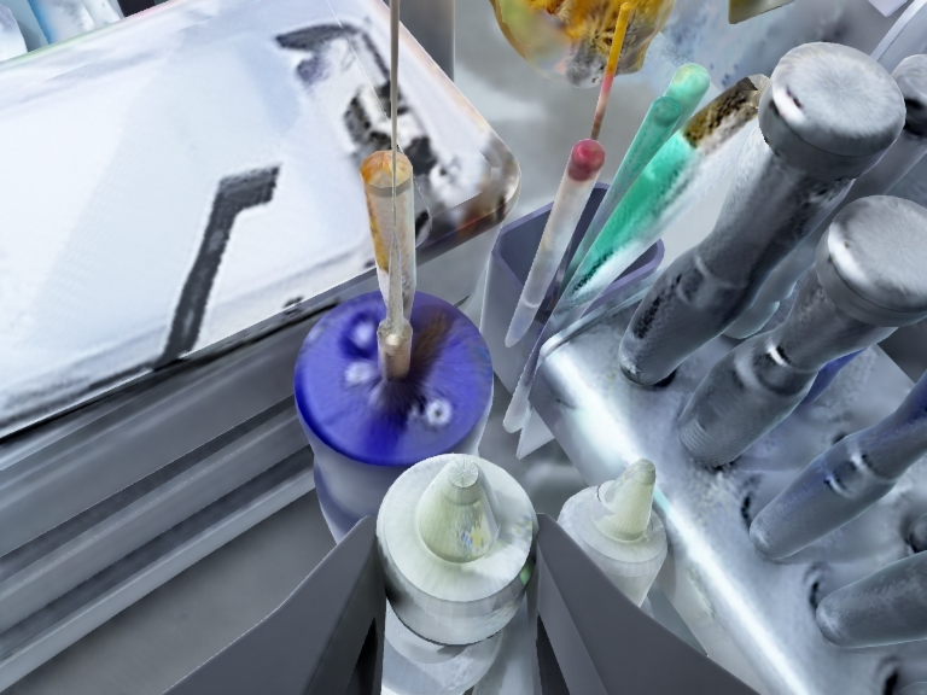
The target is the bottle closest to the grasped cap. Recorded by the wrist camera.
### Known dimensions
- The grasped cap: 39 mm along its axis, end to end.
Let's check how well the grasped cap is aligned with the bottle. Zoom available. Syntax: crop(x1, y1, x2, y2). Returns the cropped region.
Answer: crop(310, 395, 610, 695)
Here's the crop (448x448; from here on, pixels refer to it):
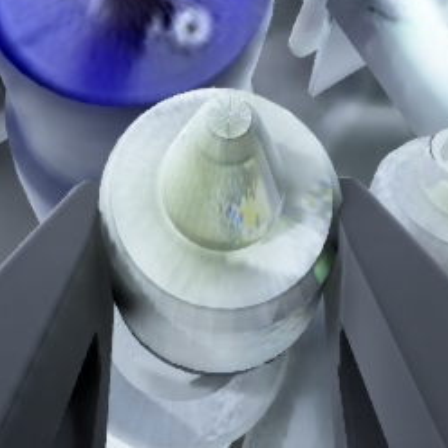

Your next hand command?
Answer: Tilt the grasped cap's top 7° down in the image, pivoting on its leading end. Move the grasped cap 3.7 mm left and 0.9 mm up in the image. Then push it straight on.

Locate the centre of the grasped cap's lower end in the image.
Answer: [214, 265]

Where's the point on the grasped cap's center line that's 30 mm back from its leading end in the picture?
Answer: [217, 156]

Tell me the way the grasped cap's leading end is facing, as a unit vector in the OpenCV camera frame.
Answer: [-0.02, 0.55, 0.83]

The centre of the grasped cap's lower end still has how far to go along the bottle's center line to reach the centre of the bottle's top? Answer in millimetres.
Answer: Unclear when looking along the axis: probably 26 to 42 mm. A side view would settle it.

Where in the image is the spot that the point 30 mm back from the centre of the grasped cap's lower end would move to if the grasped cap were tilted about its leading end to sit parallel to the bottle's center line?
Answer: [224, 201]

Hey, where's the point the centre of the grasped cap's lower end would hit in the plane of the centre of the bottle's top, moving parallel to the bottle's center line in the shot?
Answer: [208, 306]
